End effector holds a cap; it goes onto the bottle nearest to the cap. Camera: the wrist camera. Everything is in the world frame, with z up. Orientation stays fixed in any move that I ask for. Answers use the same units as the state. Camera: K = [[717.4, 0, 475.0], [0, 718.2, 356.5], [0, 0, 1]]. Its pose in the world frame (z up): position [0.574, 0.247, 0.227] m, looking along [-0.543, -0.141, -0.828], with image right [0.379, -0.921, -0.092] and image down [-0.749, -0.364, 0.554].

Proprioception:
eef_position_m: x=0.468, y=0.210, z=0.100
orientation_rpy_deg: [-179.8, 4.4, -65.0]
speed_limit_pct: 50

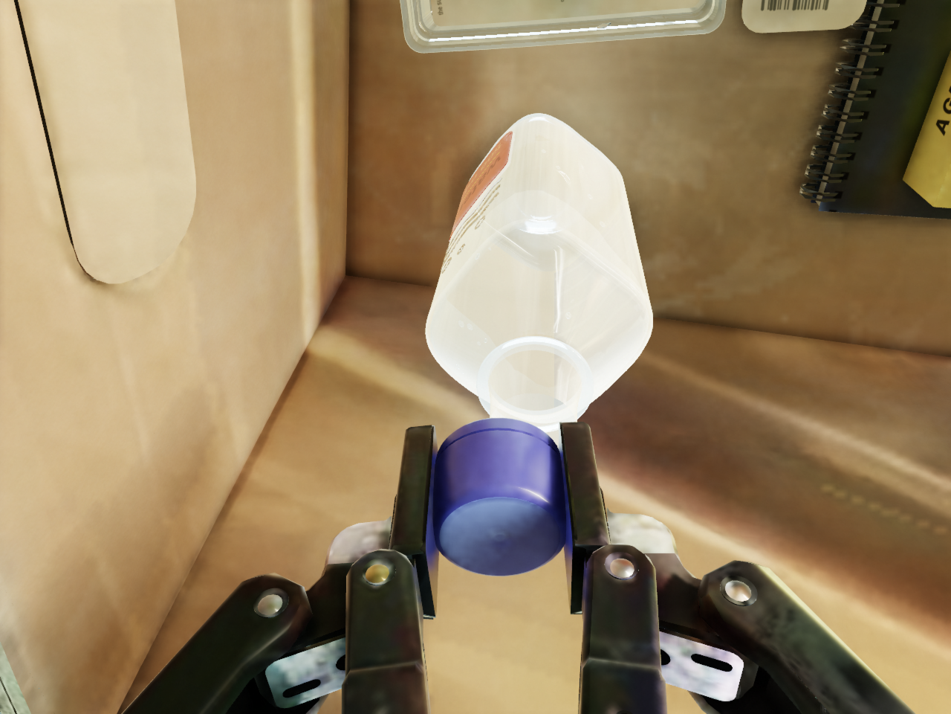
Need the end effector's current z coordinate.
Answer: 0.100

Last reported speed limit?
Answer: 50%

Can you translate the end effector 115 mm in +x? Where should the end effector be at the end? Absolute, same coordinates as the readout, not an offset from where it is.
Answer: x=0.583, y=0.210, z=0.100

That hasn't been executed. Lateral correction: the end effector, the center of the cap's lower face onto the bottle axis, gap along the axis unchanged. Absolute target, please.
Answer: x=0.464, y=0.200, z=0.100
